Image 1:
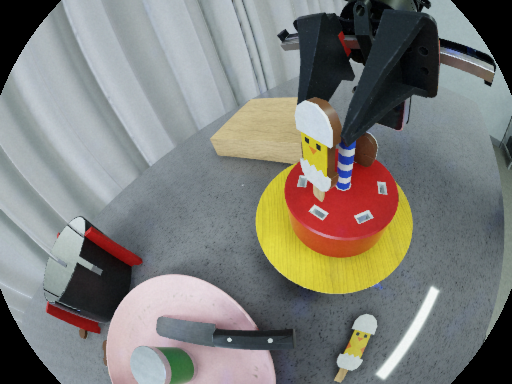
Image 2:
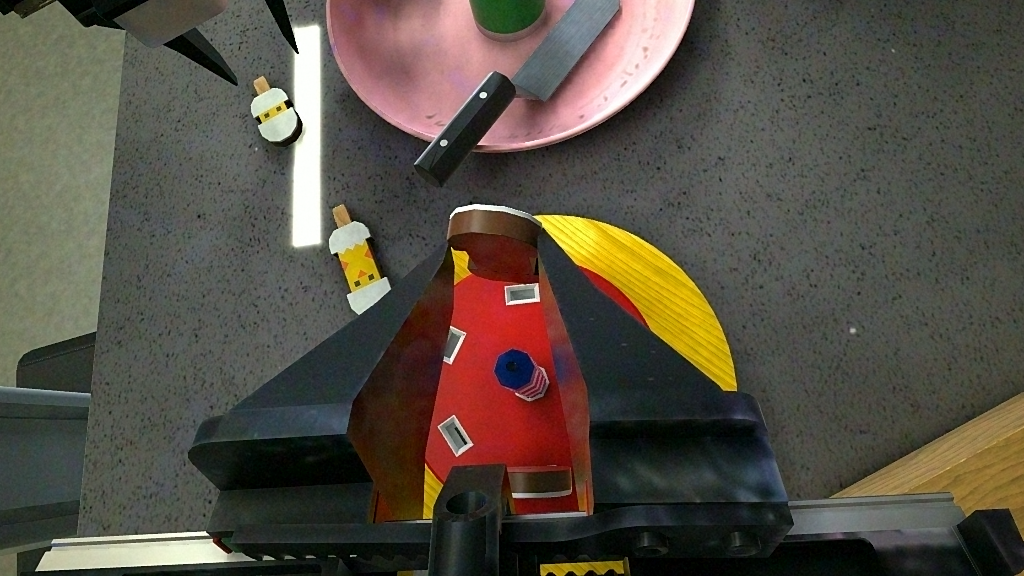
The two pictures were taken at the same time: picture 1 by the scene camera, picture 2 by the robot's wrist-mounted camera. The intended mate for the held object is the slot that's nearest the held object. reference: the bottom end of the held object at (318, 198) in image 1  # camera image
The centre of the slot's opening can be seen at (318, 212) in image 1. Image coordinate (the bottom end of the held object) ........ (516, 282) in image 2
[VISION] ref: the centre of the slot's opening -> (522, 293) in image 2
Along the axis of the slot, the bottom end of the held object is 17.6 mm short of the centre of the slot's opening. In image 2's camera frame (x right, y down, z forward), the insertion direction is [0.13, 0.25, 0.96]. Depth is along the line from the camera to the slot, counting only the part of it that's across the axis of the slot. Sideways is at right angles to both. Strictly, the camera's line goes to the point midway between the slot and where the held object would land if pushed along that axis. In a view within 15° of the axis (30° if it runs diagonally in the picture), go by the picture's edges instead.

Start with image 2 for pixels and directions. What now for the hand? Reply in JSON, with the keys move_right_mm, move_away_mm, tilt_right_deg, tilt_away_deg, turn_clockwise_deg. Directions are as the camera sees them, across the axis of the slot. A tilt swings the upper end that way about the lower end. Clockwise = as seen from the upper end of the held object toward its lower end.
{"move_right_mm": 0.0, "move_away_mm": -0.4, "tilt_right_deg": 0, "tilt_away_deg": 2, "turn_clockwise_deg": -12}
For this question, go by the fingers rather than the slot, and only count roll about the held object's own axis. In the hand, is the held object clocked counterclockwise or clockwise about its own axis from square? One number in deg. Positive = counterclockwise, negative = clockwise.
-10
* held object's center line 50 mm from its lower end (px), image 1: (317, 136)
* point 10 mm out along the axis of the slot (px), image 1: (318, 204)
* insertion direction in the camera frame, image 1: [0.25, 0.64, 0.72]
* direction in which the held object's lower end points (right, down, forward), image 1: [0.24, 0.66, 0.71]
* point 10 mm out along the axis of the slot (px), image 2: (519, 287)
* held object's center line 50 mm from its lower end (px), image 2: (498, 242)
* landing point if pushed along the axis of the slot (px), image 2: (521, 293)
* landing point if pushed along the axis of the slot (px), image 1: (318, 212)
